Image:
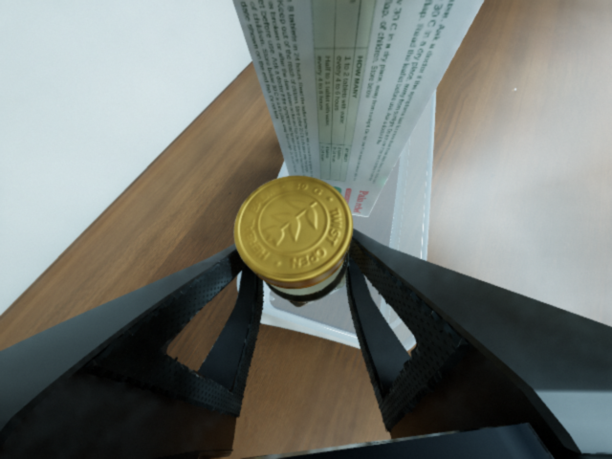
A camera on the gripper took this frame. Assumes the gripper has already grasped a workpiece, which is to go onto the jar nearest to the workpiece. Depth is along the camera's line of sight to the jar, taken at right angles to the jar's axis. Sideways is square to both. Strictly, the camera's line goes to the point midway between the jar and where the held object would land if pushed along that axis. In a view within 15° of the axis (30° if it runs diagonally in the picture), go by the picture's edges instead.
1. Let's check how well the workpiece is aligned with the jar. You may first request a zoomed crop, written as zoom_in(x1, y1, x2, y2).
zoom_in(230, 170, 400, 340)
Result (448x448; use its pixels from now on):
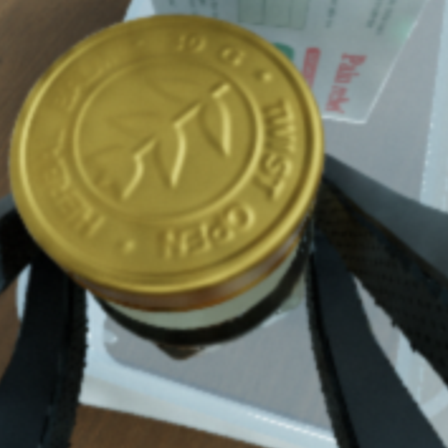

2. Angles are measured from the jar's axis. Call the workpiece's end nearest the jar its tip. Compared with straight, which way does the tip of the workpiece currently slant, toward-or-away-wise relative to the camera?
Toward the camera

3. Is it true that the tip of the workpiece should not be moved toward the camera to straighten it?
Yes

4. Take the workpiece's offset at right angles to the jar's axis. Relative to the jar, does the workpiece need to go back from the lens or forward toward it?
Forward toward the lens, 4.0 mm.

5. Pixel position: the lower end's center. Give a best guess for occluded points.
(173, 166)

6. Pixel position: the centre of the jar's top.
(183, 203)

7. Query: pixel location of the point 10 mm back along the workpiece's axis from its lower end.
(164, 132)

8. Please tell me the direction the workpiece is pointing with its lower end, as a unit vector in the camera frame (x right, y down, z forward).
[0.06, 0.44, 0.90]

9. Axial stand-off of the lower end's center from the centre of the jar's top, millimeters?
5.0 mm

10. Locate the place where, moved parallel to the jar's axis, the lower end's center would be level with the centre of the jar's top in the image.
(177, 178)
